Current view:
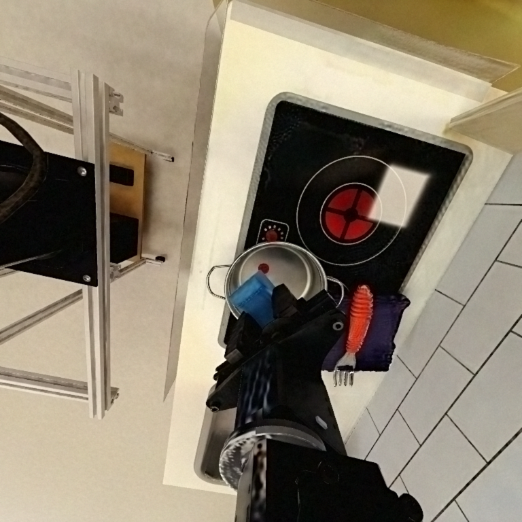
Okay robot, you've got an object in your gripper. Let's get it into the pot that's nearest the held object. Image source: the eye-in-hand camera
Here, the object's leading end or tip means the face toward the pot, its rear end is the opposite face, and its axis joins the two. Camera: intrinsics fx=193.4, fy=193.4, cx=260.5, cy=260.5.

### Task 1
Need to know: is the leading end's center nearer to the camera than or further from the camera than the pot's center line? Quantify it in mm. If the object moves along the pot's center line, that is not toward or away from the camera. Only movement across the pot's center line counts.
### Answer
Further, 5.9 mm
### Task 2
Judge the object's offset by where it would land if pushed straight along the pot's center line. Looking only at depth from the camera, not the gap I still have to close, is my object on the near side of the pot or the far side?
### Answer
It's on the far side.
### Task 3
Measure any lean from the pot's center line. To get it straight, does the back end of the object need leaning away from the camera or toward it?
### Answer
Away from the camera
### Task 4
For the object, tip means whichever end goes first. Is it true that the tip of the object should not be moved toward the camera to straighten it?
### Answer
No
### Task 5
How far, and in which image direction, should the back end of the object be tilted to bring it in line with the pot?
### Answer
8° to the right
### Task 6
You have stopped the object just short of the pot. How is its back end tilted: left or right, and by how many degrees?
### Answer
Left, 8°
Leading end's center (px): (270, 304)
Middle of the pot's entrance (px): (275, 291)
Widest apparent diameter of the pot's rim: 98 px
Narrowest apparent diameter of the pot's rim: 88 px
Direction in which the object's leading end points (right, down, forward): [0.16, -0.14, 0.98]
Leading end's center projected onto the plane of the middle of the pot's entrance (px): (269, 297)
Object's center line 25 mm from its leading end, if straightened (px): (271, 320)
